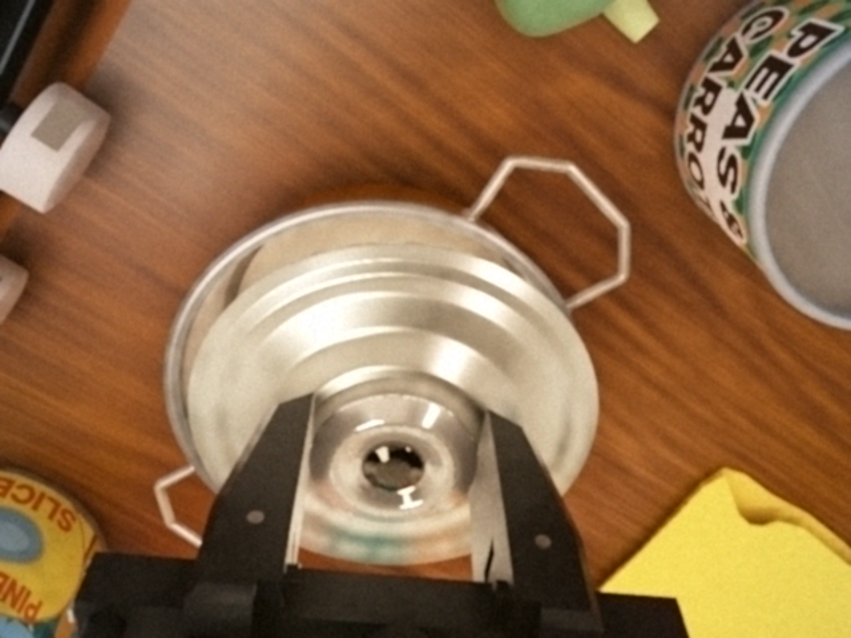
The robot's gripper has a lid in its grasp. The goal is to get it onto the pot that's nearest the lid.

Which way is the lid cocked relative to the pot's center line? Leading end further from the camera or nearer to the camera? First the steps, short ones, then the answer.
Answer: If it were straight, the lid would be seen about 35° from end-on
It's seen about 39° from end-on
Its back end leans 39 - 35 = 4° further from the camera, so its leading end points nearer to the camera
=> Nearer

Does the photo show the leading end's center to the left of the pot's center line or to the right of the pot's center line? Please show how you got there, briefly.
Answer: Leading end at [394, 420], pot at [376, 401]
Gap along the axis ≈ 8.4 mm
Pushed straight on, it lands at [394, 399]
Its miss has a component of 18.6 px to the right
Scale that way ≈ 4.23 px/mm
Offset = 18.6 / 4.23 = 4.4 mm
=> Right

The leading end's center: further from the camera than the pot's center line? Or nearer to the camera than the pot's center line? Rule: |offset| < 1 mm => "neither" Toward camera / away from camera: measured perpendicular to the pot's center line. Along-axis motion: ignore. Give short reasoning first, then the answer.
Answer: Leading end at [394, 420], pot at [376, 401]
Gap along the axis ≈ 8.4 mm
Pushed straight on, it lands at [394, 399]
Its miss has a component of 1.8 px nearer to the camera
Scale that way ≈ 3.54 px/mm
Offset = 1.8 / 3.54 = 0.5 mm
=> neither
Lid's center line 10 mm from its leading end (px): [393, 449]
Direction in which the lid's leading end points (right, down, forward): [-0.02, -0.53, 0.85]
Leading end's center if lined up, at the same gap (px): [375, 421]
